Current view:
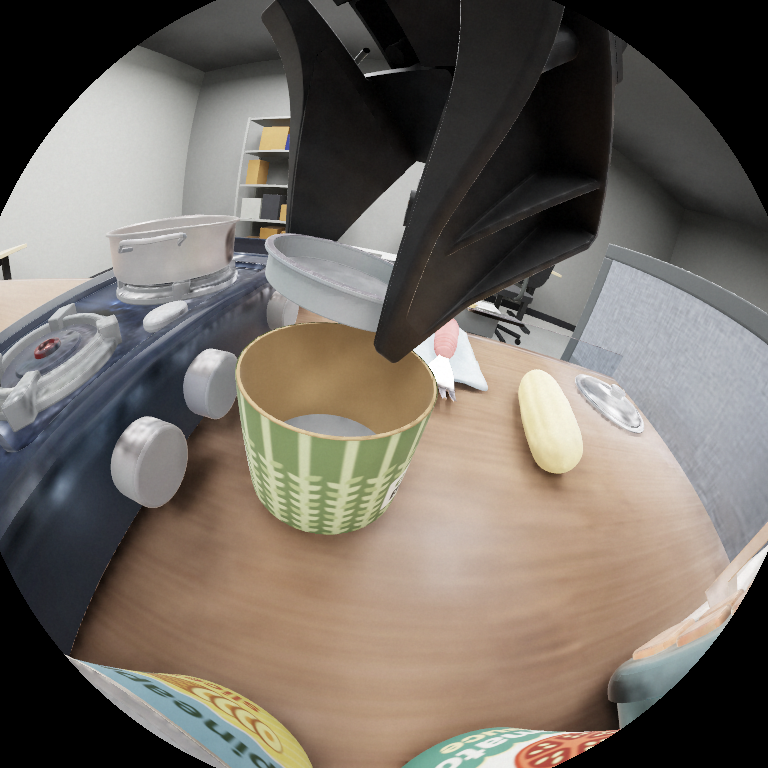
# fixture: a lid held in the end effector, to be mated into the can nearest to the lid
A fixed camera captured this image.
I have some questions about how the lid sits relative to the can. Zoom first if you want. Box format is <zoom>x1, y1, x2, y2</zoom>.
<zoom>170, 150, 500, 480</zoom>
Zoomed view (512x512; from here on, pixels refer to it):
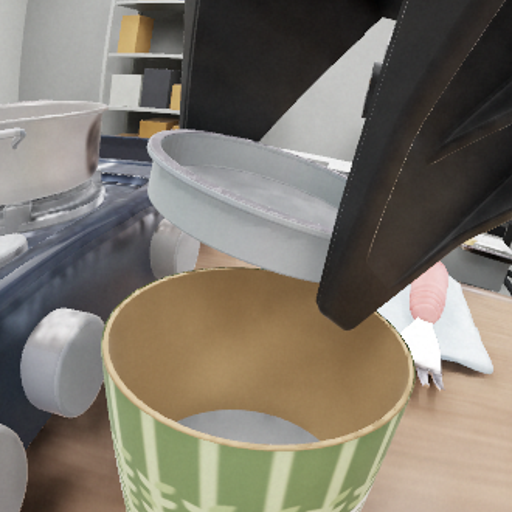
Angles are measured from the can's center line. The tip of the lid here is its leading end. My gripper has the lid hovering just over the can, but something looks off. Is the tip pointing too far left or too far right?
Too far left.
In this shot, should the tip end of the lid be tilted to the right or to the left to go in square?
It should be tilted to the right.
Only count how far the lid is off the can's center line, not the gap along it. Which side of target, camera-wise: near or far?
Far.
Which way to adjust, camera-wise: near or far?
Near.
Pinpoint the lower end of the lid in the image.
[272, 218]
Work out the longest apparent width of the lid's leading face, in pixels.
256
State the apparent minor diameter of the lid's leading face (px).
82
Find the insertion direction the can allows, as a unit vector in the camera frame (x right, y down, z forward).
[-0.20, 0.81, 0.56]
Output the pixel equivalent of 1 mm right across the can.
5.0
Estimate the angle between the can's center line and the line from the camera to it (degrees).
58.2
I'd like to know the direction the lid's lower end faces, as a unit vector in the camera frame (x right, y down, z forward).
[-0.39, 0.76, 0.52]
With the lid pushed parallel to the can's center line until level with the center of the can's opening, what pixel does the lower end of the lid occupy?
[263, 281]
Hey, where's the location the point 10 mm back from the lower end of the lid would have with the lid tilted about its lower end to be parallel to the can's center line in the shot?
[280, 176]
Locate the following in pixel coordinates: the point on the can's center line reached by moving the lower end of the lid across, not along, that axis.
[273, 258]
